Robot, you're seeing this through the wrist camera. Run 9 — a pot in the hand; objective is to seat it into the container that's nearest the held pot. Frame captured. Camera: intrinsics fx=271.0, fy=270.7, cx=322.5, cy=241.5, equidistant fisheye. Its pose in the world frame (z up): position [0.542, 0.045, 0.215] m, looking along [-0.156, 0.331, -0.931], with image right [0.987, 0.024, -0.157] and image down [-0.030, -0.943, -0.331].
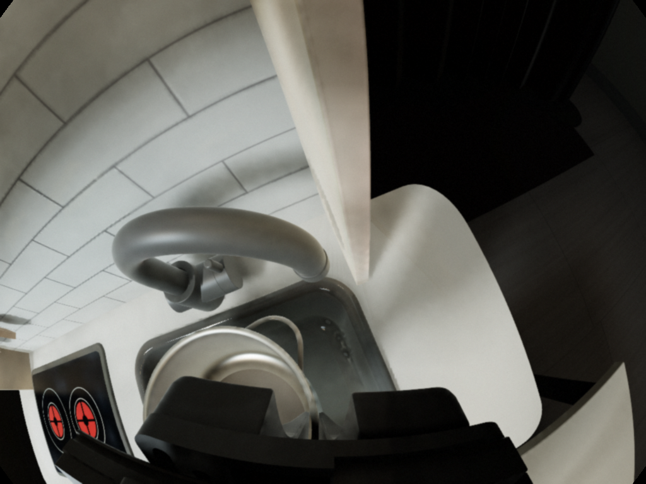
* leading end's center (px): x=251, y=421
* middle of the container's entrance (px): x=245, y=414
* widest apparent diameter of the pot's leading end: 126 px
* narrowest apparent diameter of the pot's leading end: 118 px
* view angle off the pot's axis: 25°
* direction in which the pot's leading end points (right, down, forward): [0.18, 0.58, 0.79]
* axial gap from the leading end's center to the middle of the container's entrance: 21 mm
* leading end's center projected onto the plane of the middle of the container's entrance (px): x=261, y=414
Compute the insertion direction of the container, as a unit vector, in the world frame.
[0.00, 0.00, -1.00]
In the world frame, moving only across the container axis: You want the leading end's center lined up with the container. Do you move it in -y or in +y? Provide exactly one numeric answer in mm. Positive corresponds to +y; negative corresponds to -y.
-3
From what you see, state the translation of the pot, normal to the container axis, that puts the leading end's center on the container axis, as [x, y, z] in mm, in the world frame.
[-14.9, -2.8, 0.0]
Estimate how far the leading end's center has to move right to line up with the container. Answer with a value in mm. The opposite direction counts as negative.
-15
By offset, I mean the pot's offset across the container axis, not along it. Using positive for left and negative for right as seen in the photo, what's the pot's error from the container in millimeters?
-15 mm
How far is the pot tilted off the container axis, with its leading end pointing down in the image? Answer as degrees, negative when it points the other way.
16
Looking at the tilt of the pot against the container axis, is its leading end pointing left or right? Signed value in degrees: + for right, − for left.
2
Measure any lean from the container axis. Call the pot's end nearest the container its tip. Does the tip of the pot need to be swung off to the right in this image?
No.
